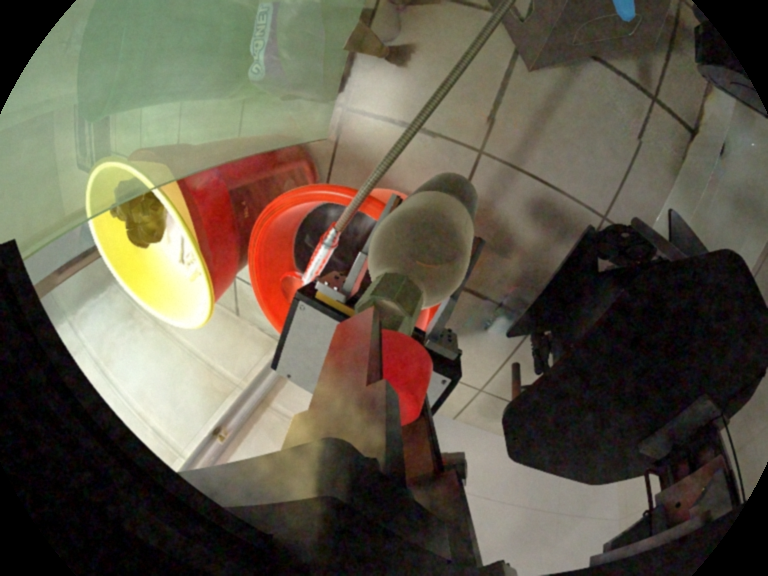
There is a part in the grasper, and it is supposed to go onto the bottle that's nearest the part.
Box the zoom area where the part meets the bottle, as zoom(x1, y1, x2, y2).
zoom(310, 250, 490, 430)
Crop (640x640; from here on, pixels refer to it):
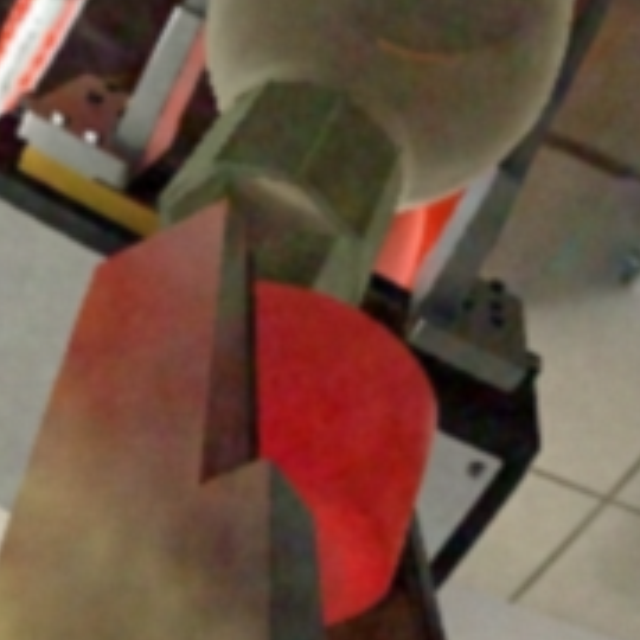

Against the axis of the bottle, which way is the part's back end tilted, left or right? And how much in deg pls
0.4 degrees left

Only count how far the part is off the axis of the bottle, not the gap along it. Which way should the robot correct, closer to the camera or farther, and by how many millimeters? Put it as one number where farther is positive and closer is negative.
-4.4 mm

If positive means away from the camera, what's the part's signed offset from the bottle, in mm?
+4.4 mm
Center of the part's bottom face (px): [299, 383]
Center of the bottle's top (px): [257, 255]
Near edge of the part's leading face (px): [347, 292]
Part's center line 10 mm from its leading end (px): [270, 449]
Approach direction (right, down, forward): [0.31, -0.50, 0.81]
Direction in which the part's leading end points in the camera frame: [0.32, -0.51, 0.80]
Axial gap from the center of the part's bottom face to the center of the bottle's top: 11.2 mm
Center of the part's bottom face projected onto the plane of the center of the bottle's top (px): [326, 318]
